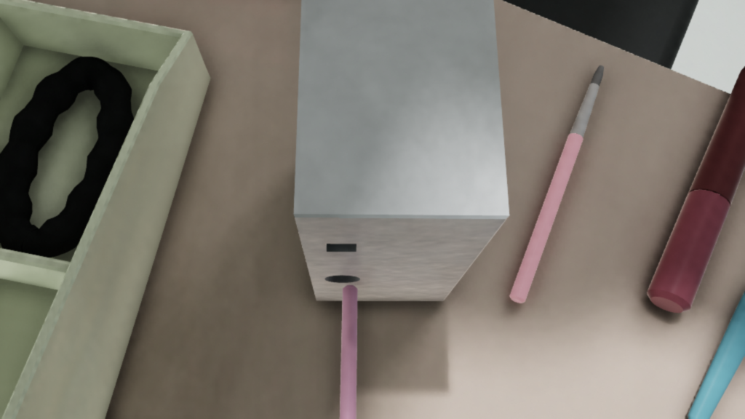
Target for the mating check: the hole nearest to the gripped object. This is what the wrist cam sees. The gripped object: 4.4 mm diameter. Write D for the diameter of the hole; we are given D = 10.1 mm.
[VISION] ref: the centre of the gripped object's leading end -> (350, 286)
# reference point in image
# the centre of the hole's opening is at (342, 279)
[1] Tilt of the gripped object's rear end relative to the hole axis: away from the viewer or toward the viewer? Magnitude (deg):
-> 10° toward

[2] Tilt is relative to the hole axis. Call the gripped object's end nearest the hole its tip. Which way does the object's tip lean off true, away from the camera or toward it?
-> Away

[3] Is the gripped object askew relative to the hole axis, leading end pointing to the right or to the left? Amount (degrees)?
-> 1° right

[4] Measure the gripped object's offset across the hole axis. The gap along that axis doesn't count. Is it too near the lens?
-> No

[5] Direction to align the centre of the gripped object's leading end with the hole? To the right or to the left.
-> Left

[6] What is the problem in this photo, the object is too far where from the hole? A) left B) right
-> B
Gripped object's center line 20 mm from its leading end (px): (349, 354)
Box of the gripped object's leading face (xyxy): [342, 283, 357, 289]
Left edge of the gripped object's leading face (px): (342, 286)
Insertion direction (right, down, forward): [0.00, -0.95, 0.31]
